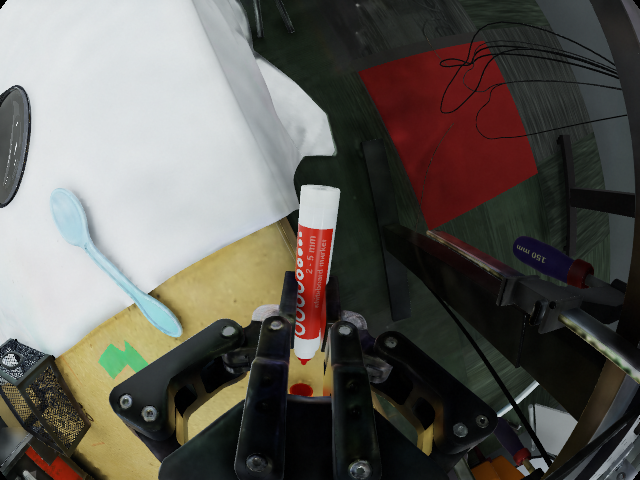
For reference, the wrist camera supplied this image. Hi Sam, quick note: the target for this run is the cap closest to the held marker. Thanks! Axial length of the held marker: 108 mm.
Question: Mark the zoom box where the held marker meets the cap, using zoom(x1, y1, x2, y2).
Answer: zoom(240, 300, 370, 430)
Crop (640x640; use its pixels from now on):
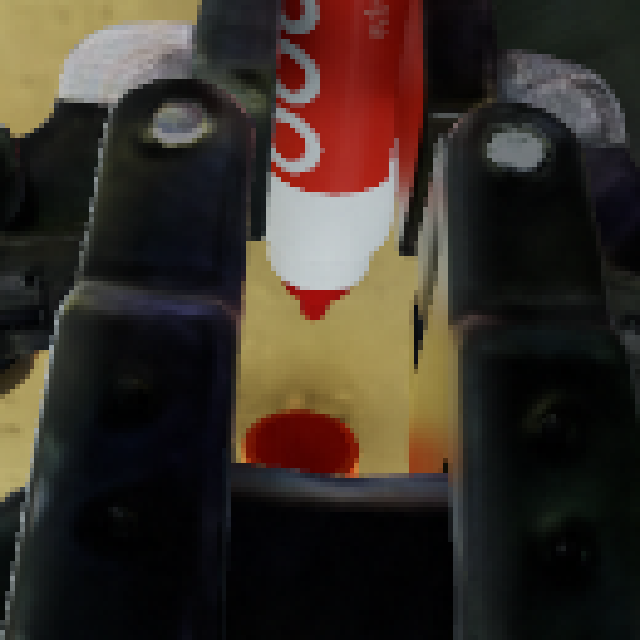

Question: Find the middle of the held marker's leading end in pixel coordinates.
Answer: [313, 312]

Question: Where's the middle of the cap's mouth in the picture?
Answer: [301, 445]

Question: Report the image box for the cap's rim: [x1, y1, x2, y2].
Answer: [253, 415, 349, 477]

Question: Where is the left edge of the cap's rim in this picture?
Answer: [253, 441]

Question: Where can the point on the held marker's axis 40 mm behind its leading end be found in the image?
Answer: [337, 60]

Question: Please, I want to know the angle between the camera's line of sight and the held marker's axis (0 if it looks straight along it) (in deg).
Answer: 45°

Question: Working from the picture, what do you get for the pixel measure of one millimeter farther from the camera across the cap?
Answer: 4.6

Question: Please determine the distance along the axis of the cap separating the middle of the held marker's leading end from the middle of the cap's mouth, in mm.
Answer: 27.7 mm

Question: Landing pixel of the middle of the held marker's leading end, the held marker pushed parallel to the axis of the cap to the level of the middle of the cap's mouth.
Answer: [302, 464]

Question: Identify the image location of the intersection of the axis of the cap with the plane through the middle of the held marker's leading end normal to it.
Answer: [312, 294]

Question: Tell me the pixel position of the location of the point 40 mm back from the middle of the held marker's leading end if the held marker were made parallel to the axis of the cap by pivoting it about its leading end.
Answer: [334, 37]

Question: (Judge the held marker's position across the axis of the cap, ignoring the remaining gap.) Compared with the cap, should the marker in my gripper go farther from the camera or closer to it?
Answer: It should go farther from the camera.

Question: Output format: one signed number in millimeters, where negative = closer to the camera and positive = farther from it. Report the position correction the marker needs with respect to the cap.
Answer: 4.0

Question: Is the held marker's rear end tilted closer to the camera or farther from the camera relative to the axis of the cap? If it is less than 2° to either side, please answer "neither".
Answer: closer
